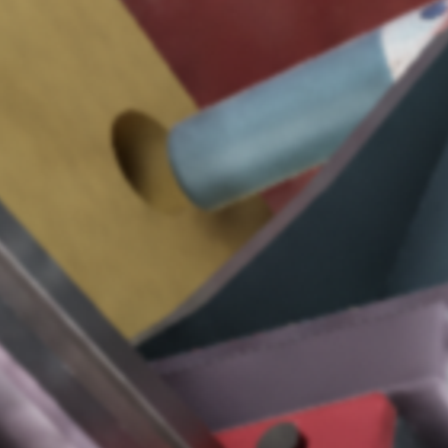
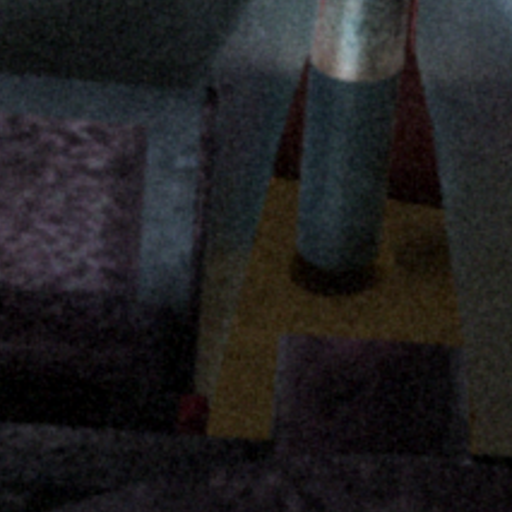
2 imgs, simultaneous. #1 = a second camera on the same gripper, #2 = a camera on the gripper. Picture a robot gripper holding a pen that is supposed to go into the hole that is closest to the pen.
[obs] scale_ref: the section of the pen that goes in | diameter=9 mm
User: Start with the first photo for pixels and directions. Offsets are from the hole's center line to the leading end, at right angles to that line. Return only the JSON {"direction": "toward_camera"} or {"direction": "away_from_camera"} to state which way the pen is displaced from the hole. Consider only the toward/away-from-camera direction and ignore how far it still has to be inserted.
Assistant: {"direction": "toward_camera"}

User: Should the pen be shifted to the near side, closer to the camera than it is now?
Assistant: No

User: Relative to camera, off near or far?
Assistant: Near

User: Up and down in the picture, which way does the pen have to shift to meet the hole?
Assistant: Up

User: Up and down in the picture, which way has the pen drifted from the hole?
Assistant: Down

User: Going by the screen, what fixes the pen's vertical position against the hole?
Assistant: Bring it higher

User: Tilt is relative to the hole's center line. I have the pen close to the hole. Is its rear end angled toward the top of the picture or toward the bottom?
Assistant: Bottom

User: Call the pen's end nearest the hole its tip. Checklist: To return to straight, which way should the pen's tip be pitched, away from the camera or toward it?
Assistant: The tip should be pitched 7° away from the camera.

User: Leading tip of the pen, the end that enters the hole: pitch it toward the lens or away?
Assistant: Away

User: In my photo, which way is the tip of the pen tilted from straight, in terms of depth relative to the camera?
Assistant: Toward the camera
